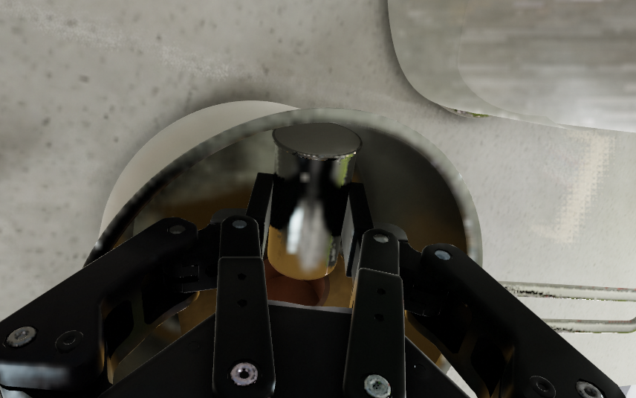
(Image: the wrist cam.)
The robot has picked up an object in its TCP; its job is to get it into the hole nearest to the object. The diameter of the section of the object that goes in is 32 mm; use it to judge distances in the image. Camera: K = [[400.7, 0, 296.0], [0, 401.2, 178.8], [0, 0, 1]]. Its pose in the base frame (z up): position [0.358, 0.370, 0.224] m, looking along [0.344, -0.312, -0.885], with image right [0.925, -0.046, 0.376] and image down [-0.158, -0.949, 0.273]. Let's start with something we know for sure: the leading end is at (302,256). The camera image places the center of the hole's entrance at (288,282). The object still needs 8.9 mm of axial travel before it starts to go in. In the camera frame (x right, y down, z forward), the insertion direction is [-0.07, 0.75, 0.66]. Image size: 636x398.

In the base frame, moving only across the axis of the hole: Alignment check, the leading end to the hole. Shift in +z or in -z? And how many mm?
+z, 5 mm

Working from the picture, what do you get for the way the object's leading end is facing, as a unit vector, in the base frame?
[-0.05, -0.97, -0.23]

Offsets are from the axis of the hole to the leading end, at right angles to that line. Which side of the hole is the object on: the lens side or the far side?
the far side

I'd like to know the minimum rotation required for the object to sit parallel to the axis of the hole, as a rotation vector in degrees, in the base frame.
[11, -2, 5]

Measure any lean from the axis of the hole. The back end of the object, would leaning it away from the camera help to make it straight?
No

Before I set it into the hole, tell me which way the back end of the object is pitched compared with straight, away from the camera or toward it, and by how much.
Away from the camera by 12°

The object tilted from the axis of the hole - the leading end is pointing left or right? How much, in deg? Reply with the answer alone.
0°

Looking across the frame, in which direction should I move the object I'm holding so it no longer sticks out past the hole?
To the left.

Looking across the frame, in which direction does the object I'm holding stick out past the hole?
To the right.
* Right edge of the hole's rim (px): (324,286)
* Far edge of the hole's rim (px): (292,253)
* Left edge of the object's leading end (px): (267,252)
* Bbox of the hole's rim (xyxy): [252, 253, 324, 314]
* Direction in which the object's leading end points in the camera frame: [-0.09, 0.87, 0.49]
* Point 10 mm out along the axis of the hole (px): (290,269)
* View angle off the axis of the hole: 34°
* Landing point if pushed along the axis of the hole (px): (300,268)
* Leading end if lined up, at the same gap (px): (289,270)
